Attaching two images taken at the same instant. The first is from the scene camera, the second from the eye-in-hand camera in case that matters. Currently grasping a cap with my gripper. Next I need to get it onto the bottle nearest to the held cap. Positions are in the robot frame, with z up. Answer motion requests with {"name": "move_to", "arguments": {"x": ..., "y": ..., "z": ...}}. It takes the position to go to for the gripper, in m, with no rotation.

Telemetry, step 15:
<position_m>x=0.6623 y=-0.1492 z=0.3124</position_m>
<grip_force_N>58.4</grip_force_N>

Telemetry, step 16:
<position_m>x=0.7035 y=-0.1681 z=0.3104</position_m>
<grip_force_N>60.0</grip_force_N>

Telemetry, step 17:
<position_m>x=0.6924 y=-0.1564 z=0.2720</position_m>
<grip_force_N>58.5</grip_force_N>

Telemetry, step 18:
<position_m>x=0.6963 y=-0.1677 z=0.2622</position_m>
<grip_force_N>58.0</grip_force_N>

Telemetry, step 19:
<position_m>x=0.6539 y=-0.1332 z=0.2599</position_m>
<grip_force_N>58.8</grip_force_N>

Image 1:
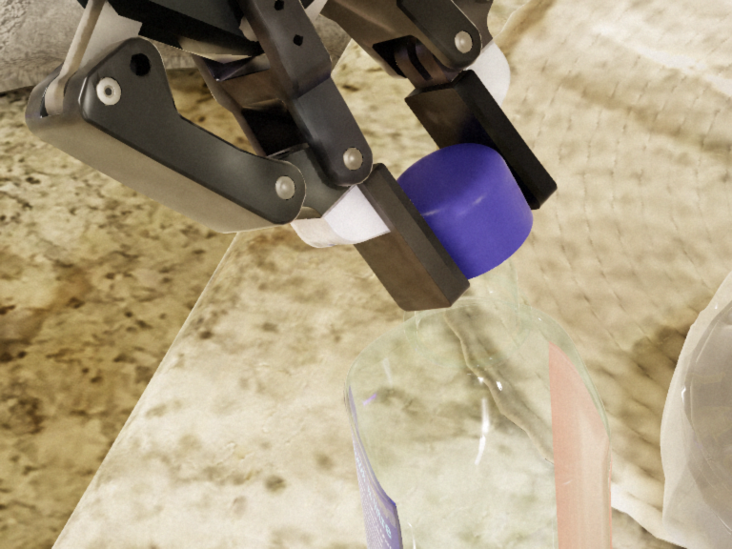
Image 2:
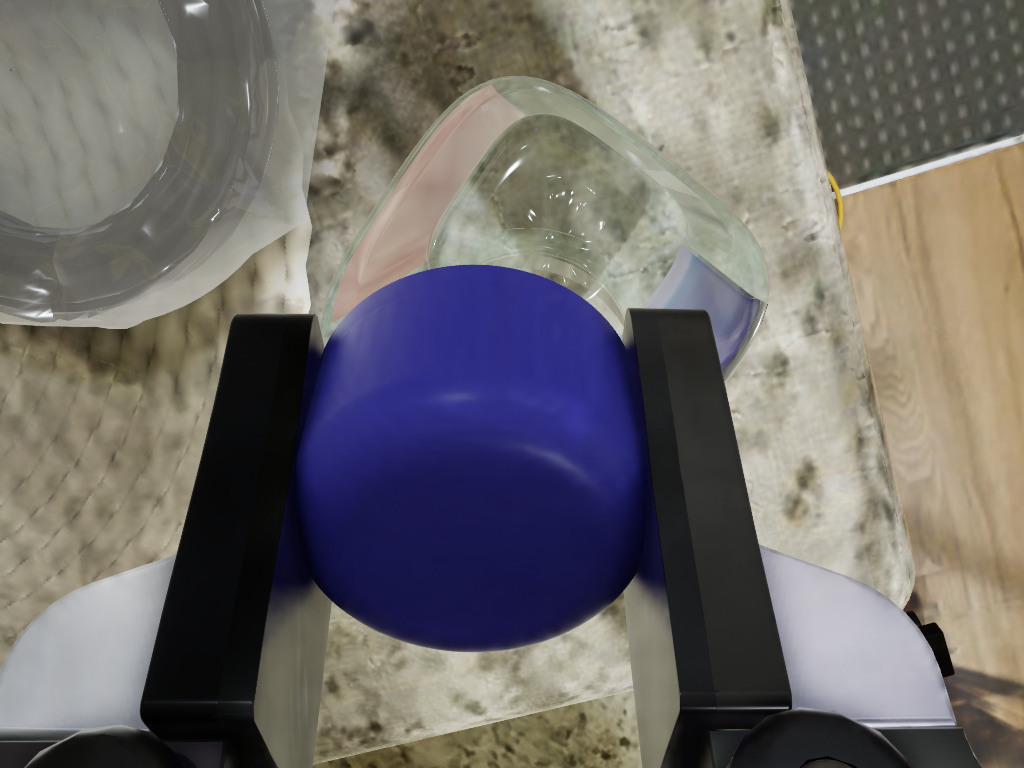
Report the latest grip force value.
58.8 N
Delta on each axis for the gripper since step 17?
x=-0.0385 y=0.0232 z=-0.0121
